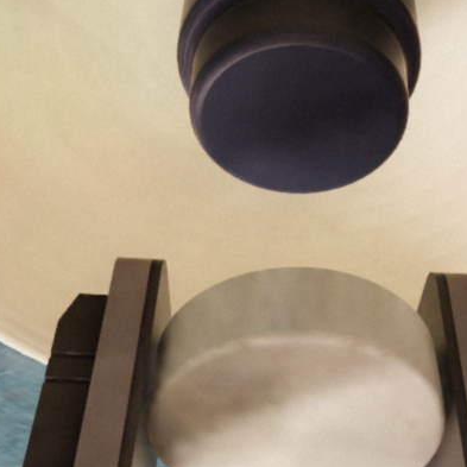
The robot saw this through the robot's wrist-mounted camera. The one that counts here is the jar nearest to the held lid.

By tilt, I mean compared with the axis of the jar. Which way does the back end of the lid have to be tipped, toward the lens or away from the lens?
Away from the lens
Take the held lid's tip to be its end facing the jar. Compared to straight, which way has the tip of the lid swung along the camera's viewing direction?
Away from the camera
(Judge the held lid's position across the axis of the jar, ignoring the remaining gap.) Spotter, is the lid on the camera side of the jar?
No
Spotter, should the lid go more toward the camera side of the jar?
Yes
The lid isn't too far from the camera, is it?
Yes, it is.
